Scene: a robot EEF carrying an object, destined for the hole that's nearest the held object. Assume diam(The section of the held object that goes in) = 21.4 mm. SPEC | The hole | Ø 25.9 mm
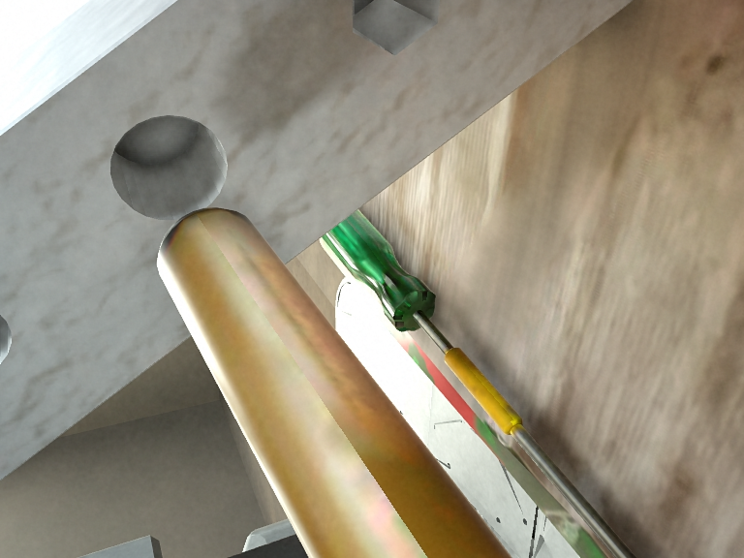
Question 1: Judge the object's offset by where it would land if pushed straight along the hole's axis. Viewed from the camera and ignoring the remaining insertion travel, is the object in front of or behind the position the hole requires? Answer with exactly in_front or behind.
behind
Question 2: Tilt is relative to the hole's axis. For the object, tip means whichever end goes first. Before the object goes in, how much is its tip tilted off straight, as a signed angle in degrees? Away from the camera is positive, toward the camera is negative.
-10°
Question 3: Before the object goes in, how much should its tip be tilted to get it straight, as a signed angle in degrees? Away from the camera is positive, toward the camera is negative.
+10°
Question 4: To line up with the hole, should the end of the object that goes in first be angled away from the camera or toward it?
away
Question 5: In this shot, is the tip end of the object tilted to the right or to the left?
It's tilted to the left.
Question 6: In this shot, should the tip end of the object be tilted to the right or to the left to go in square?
It should be tilted to the right.
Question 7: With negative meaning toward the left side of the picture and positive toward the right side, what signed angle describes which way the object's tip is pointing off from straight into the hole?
-7°
